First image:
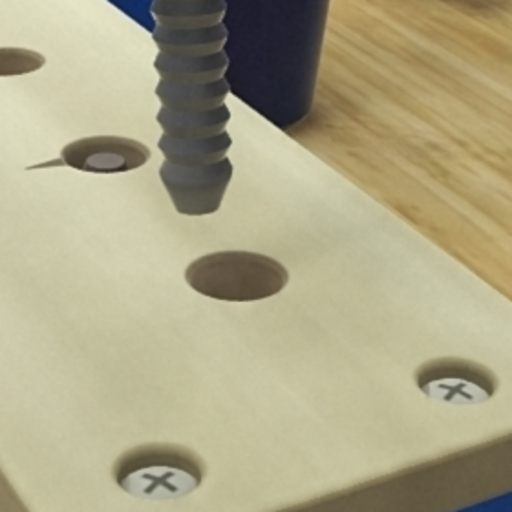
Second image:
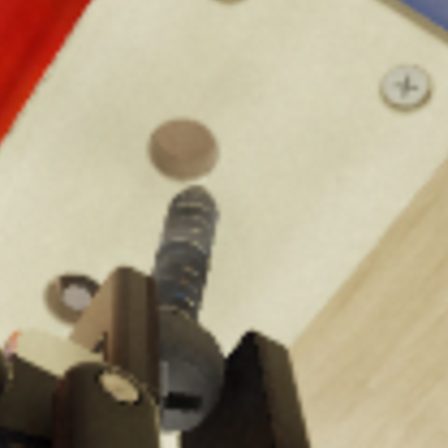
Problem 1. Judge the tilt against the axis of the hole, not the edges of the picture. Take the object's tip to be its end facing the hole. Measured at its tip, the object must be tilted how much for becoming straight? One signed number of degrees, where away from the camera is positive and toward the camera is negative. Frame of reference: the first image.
+6°

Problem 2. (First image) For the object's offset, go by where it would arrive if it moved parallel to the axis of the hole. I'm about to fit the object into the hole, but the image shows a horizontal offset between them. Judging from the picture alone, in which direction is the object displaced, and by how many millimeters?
Left, 5.1 mm.

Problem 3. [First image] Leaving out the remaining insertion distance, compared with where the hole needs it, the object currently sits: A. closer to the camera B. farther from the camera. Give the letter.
A

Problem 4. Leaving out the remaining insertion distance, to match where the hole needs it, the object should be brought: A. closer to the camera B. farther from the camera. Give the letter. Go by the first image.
B

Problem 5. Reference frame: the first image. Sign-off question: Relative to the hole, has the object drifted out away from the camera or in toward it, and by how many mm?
In toward the camera, 0.8 mm

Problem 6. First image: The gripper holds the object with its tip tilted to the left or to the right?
The tip is tilted to the right.
